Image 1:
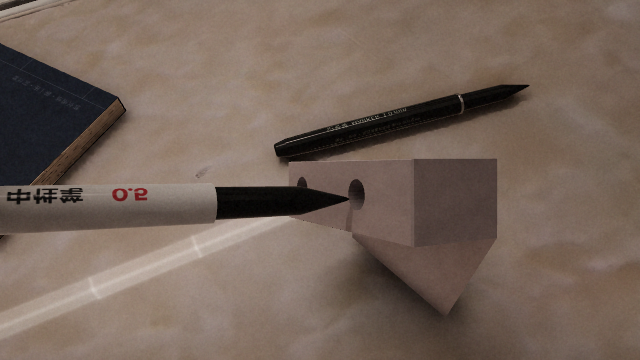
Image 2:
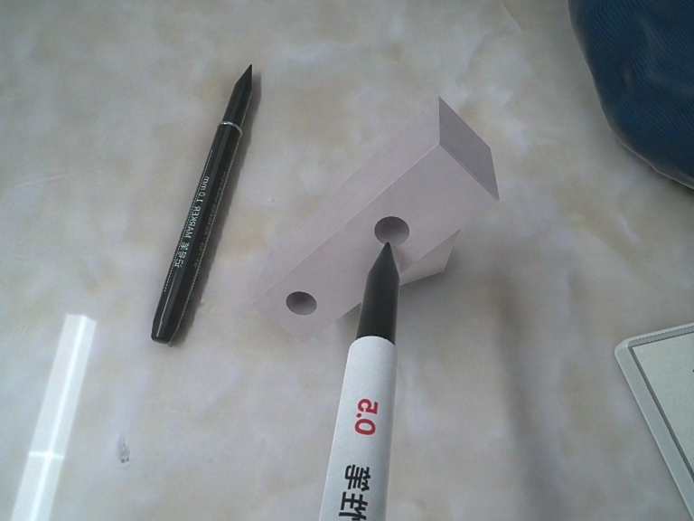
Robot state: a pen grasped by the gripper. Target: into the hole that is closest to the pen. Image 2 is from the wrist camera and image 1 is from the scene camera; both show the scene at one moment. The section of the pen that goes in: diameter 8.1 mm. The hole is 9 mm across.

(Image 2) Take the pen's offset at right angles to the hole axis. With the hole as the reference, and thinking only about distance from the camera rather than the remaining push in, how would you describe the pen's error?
Further from the camera than the target
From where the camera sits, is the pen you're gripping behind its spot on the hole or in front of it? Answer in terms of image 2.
Behind
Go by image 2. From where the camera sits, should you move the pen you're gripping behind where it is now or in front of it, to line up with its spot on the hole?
In front
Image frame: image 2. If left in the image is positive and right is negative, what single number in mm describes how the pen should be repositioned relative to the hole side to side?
-1 mm
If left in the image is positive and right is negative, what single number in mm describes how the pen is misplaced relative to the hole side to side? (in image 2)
+1 mm
